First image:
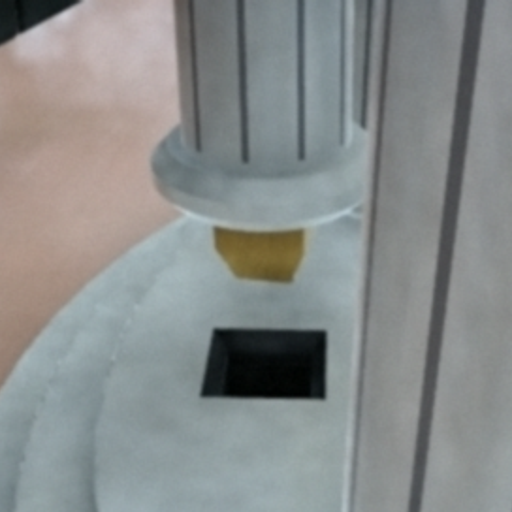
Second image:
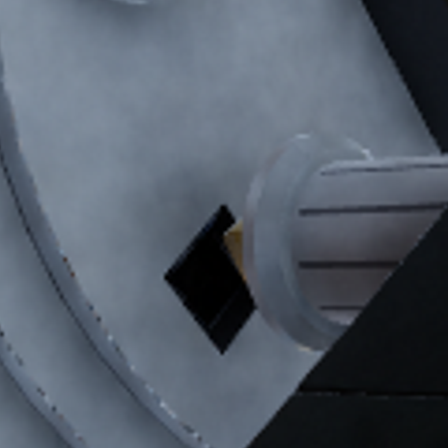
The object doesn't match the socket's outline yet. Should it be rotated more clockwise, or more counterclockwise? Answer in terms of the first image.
It should be rotated more counterclockwise.
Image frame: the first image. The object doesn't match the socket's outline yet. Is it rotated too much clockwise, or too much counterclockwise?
It's rotated too much clockwise.
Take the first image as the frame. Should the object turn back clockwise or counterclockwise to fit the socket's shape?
counterclockwise
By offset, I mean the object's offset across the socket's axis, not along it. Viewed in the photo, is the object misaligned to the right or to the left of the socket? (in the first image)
Right
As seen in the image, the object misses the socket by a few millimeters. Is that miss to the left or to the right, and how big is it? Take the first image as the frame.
To the right, 1 mm
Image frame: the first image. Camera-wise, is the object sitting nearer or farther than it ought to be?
farther
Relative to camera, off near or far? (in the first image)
Far
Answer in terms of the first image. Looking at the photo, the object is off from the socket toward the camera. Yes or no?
No
